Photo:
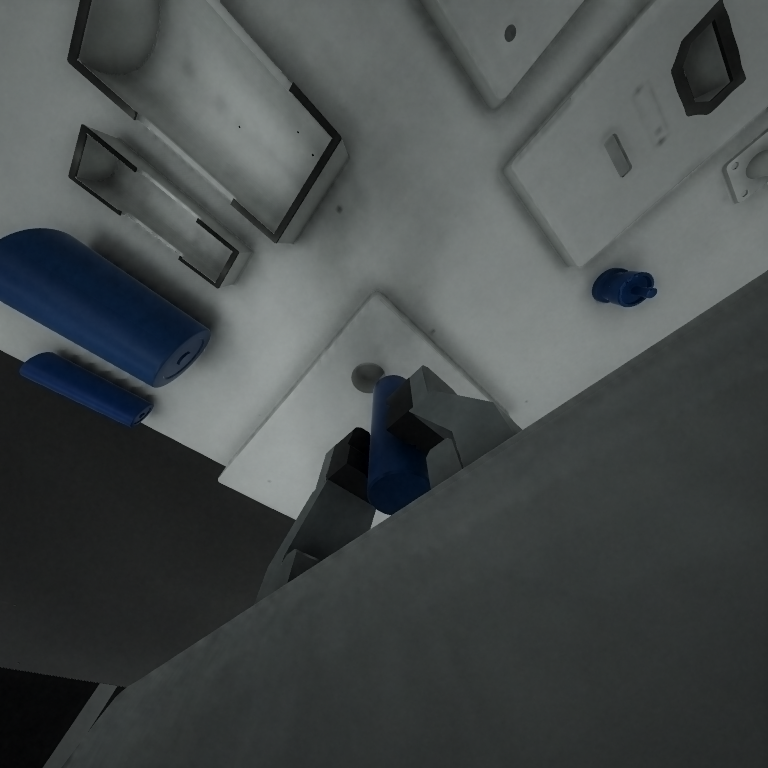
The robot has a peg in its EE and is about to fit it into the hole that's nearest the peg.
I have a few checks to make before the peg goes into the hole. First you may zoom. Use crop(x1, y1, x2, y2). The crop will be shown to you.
crop(300, 300, 550, 550)
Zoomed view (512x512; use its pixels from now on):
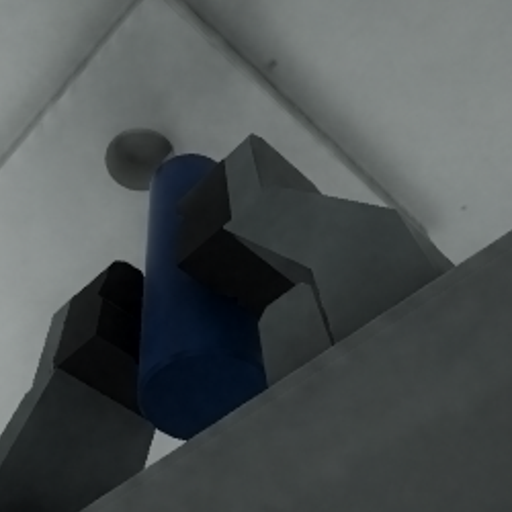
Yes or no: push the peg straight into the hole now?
No. Move the peg 10.8 mm to the left and 4.7 mm away from the viewer. Then guide it straight in.
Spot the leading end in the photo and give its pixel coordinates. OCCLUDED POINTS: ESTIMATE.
(190, 189)
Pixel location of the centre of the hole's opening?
(140, 160)
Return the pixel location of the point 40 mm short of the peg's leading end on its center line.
(201, 339)
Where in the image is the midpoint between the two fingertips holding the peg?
(184, 246)
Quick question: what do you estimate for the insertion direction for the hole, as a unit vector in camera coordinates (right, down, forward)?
[-0.01, -0.48, 0.88]
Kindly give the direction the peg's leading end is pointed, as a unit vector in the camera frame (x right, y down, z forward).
[-0.01, -0.47, 0.88]
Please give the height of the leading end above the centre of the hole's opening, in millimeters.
20.9 mm
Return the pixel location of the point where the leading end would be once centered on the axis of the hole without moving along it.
(136, 207)
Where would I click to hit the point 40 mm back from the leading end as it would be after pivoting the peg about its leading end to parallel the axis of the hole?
(201, 341)
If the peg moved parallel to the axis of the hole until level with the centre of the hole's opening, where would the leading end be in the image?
(186, 144)
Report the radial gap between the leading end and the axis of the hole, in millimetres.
11.8 mm
